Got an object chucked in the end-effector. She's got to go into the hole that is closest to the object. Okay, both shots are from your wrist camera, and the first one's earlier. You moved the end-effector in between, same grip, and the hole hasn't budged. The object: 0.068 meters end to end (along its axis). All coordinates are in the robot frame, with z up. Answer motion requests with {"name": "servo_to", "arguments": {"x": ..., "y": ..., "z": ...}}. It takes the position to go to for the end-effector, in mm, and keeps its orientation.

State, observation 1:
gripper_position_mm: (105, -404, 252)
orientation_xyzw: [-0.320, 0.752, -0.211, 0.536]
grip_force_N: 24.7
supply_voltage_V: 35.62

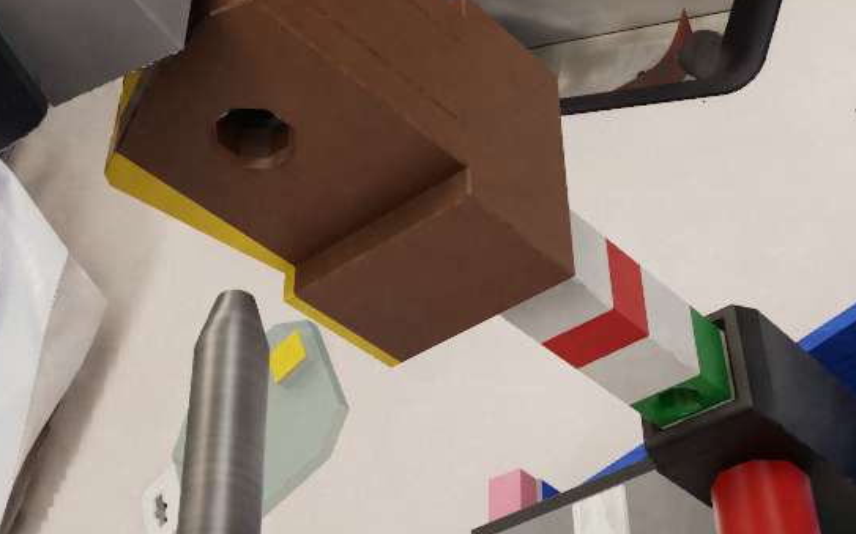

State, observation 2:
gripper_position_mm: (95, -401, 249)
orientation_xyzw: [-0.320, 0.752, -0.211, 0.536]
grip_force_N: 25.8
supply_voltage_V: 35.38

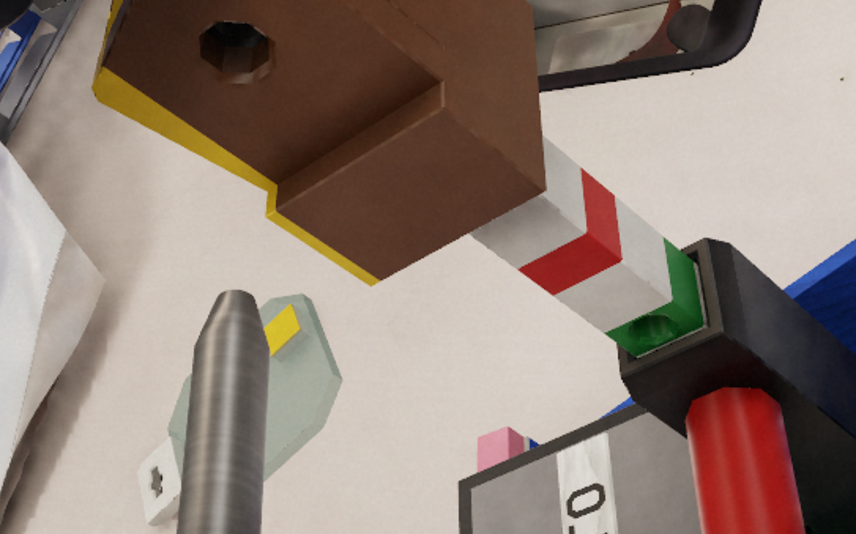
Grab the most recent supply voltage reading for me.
35.38 V
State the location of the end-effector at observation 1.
(105, -404, 252)
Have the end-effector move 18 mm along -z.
{"name": "servo_to", "arguments": {"x": 95, "y": -401, "z": 231}}
